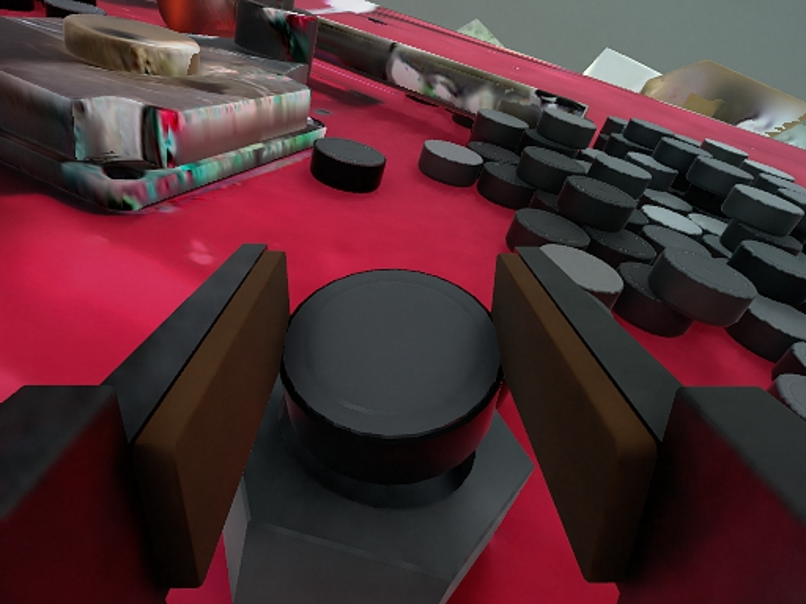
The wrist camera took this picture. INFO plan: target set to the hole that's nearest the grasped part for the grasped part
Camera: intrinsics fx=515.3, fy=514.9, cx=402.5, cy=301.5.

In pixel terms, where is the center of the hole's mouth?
(380, 419)
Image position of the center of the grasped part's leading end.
(391, 394)
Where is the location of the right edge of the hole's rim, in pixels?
(476, 453)
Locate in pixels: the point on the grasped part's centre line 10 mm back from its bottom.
(392, 357)
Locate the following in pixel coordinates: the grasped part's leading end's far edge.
(411, 322)
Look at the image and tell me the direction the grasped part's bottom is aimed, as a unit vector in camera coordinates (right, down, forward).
[-0.03, 0.71, 0.70]
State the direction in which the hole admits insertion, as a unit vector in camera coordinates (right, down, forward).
[-0.26, 0.81, 0.53]
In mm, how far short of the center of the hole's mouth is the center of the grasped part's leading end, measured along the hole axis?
6.2 mm
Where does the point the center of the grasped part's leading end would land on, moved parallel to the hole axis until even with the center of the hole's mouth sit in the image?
(382, 419)
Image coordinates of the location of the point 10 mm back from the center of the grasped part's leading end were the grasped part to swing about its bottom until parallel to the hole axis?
(406, 349)
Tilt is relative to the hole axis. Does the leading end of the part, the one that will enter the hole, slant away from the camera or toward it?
away
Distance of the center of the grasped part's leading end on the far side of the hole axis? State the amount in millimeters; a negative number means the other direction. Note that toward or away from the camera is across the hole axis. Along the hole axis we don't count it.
0.3
